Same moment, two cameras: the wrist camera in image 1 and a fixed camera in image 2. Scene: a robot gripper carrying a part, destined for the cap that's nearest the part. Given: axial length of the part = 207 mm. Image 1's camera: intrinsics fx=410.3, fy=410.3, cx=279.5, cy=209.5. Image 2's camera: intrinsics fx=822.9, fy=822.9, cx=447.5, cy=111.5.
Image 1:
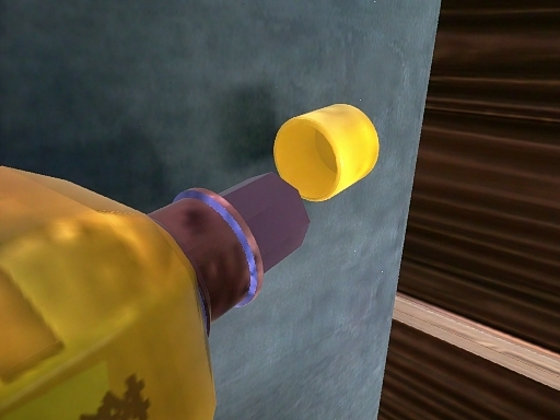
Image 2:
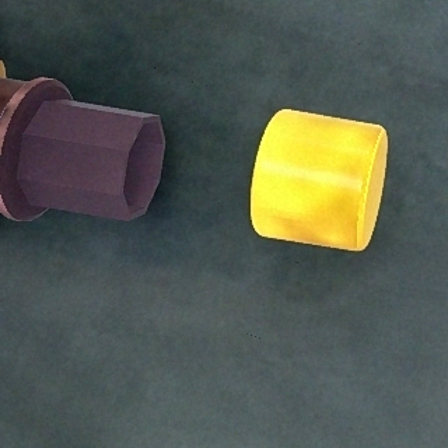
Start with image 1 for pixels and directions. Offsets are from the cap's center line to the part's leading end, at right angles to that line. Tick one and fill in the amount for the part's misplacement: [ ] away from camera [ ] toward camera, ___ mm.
Toward camera, 4 mm
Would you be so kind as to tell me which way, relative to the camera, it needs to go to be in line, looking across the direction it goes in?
Away from the camera
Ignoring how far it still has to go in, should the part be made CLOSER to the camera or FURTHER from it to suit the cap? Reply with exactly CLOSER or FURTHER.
FURTHER
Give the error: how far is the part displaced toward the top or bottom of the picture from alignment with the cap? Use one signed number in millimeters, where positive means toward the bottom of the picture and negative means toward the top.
+10 mm
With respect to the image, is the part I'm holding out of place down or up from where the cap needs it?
down
